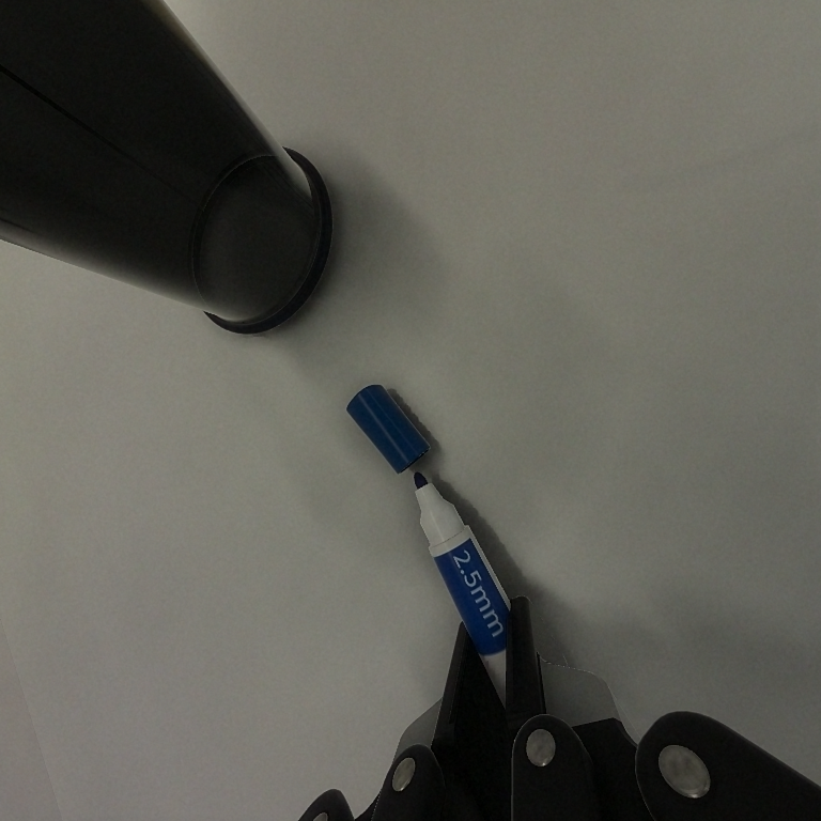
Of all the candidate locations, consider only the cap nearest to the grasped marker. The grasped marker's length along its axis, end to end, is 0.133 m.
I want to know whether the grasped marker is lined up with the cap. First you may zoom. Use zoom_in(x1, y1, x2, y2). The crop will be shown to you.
zoom_in(350, 420, 490, 560)
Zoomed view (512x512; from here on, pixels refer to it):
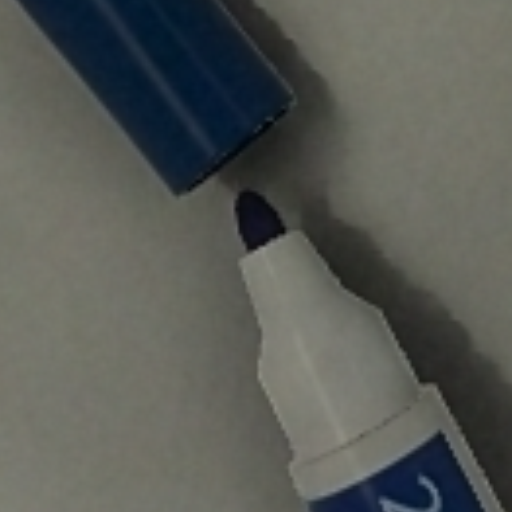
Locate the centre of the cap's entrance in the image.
(238, 149)
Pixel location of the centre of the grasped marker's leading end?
(242, 190)
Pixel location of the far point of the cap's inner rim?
(240, 153)
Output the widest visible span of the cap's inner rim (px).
135 px
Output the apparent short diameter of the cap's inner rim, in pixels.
8 px
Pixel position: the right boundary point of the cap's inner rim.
(290, 106)
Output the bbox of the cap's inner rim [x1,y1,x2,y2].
[186, 107, 290, 192]
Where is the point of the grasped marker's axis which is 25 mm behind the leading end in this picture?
(366, 434)
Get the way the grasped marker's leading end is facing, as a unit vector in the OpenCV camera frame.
[-0.45, -0.83, 0.34]
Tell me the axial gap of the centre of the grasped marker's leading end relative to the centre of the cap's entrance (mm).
3 mm
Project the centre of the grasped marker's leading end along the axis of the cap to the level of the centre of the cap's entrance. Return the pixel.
(221, 163)
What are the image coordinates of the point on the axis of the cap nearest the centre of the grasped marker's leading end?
(259, 176)
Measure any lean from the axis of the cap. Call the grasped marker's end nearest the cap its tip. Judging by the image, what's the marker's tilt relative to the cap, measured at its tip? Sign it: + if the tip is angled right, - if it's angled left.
11°
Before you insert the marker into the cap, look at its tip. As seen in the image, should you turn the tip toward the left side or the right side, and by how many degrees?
The left side, 11 degrees
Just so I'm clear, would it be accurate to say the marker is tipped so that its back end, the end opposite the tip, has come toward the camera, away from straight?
Yes
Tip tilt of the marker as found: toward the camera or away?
As found, the tip is tilted 7° away from the camera.
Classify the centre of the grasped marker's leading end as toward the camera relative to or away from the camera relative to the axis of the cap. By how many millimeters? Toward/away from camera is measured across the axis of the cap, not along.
Hard to tell from this view: probably between 20 mm toward and 7 mm away. A closer look or another angle would help.
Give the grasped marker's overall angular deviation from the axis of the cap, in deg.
13°
